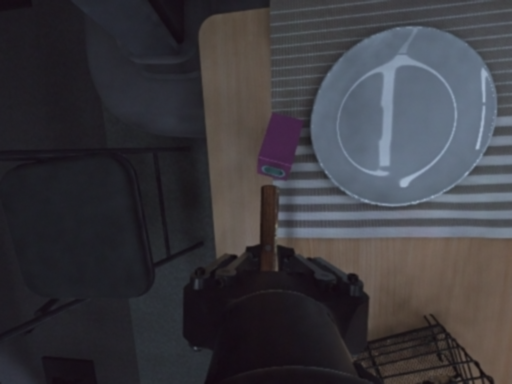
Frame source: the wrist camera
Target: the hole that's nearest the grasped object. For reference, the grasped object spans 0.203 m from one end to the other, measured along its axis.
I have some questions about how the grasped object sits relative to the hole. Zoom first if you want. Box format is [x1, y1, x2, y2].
[210, 140, 330, 260]
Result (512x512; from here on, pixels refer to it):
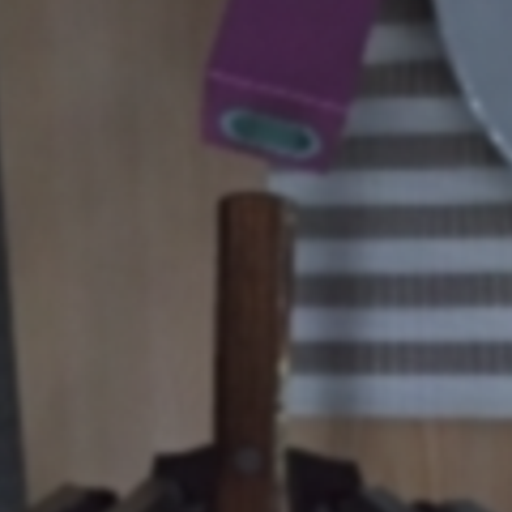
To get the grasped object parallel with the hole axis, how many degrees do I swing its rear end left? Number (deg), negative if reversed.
+13
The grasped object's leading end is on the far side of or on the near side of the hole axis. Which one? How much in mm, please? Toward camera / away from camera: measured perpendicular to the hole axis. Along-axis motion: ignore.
Can't tell exactly from this view: somewhere between 4.0 mm to the near side and 6.0 mm to the far side. I'd look again from closer, or from another side.
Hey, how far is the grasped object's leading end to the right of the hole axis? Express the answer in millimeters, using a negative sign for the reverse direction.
+1.0
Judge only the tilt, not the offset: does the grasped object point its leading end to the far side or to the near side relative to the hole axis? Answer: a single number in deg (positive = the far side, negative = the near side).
-14
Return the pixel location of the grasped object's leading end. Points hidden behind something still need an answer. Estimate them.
(257, 192)
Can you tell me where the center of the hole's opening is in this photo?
(270, 134)
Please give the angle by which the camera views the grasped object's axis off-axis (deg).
81
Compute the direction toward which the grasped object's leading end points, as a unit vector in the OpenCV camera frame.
[0.05, -0.99, 0.13]
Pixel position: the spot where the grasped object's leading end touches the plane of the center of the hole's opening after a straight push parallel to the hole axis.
(272, 140)
